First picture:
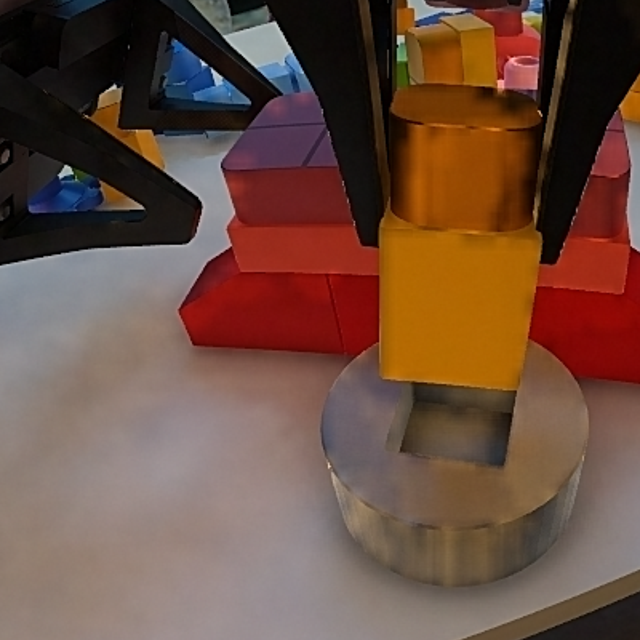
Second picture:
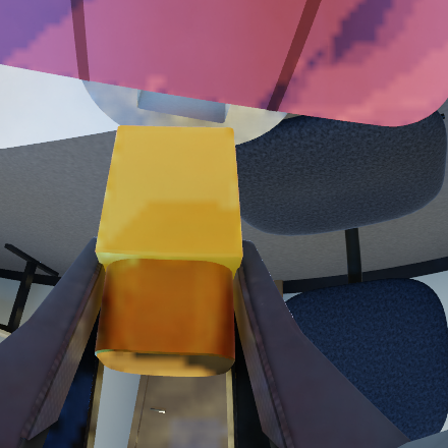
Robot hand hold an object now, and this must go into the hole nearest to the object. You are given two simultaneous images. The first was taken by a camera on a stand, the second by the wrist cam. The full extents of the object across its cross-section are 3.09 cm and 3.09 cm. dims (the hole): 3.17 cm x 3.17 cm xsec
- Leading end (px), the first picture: (451, 343)
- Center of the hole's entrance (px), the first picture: (454, 411)
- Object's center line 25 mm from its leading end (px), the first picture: (458, 250)
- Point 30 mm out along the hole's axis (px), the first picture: (449, 329)
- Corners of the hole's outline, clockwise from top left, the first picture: (409, 364), (519, 376), (504, 467), (383, 450)
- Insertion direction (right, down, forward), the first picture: [0.20, 0.58, 0.79]
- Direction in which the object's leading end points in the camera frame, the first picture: [0.07, 0.67, 0.74]
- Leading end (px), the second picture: (175, 162)
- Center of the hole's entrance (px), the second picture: (186, 86)
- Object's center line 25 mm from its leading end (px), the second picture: (172, 238)
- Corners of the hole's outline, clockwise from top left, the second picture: (141, 42), (244, 61), (224, 123), (136, 108)
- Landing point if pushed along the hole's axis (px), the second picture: (187, 91)
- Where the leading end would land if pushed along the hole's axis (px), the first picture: (455, 418)

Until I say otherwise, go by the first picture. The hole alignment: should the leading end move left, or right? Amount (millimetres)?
Left, 0.3 mm

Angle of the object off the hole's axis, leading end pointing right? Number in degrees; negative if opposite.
-6

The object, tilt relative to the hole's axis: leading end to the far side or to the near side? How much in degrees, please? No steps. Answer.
Near side, 6°

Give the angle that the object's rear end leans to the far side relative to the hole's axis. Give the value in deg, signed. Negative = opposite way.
+6

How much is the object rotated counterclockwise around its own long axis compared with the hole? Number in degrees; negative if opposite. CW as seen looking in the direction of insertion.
+8

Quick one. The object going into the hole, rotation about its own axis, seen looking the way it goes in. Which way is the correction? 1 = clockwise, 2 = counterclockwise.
1

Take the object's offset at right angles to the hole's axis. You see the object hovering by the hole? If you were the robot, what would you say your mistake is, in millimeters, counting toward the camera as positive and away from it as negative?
+2.3 mm

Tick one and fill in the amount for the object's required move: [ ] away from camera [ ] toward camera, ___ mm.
Away from camera, 2.3 mm
